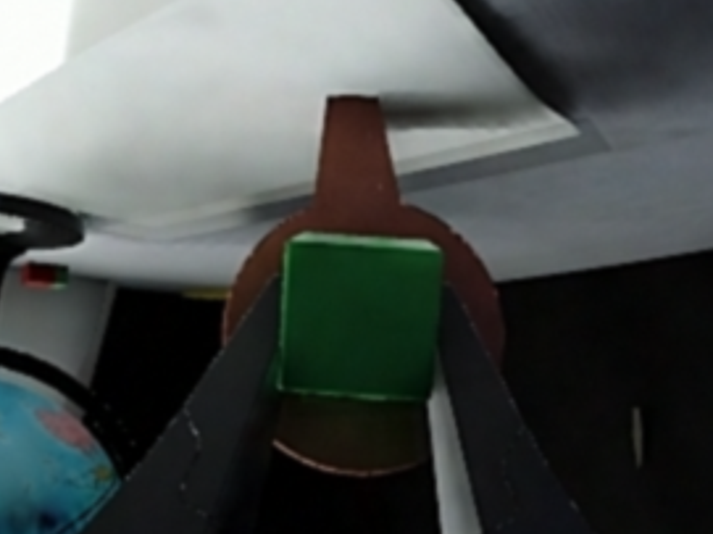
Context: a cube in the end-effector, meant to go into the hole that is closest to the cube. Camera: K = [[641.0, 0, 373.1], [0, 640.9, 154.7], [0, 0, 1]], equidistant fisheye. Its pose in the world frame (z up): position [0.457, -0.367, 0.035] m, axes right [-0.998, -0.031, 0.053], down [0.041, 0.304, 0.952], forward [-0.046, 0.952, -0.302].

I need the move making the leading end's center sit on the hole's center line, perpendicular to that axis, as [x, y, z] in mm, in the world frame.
[0.1, 0.0, 7.3]
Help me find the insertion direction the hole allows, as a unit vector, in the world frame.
[-0.02, 1.00, 0.00]
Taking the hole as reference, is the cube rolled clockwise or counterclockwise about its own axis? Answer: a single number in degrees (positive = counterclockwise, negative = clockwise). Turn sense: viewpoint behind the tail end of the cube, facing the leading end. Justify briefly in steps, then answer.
Across its leading end, its midline runs from [298, 294] to [425, 303]
Matched to the hole, that would run from [298, 302] to [425, 296]
So it's rolled about 7° clockwise
=> -7
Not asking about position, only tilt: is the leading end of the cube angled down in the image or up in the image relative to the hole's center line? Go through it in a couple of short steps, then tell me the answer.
Leading end at [362, 299]
20 mm back along its center line: [360, 316]
If it were straight, that would be at [361, 290]
The difference has a component of 25.7 px down in the image
At about 5.5 px/mm, that's 25.7 / 5.5 = 4.7 mm
Its tail end leans asin(4.7 / 20) = 14° that way, so its leading end points up in the image
=> up
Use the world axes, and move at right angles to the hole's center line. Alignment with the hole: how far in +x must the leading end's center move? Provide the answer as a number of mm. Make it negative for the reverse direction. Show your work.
Move right ≈ 0.3 mm, along [-1.00, -0.02, 0.05]
Move down in the image ≈ 7.3 mm, along [0.05, 0.00, 1.00]
x: 0.3 × -1.0 + 7.3 × 0.05 = 0.1 mm
=> 0.1
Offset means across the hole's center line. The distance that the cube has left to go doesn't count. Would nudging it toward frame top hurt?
Yes
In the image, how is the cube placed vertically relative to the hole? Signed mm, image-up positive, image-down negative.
+7.3 mm
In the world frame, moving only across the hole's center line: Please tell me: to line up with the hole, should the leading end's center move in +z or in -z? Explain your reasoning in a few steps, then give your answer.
Move right ≈ 0.3 mm, along [-1.00, -0.02, 0.05]
Move down in the image ≈ 7.3 mm, along [0.05, 0.00, 1.00]
z: 0.3 × 0.05 + 7.3 × 1.0 = 7.3 mm
=> +z
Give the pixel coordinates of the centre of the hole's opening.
[363, 335]
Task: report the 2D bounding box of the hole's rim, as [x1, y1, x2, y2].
[295, 267, 433, 402]
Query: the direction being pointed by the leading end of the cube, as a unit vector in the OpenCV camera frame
[0.00, 0.07, 1.00]
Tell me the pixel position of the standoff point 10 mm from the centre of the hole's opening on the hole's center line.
[363, 333]
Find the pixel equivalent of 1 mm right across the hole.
4.5
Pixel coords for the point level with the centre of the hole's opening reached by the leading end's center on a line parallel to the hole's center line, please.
[362, 302]
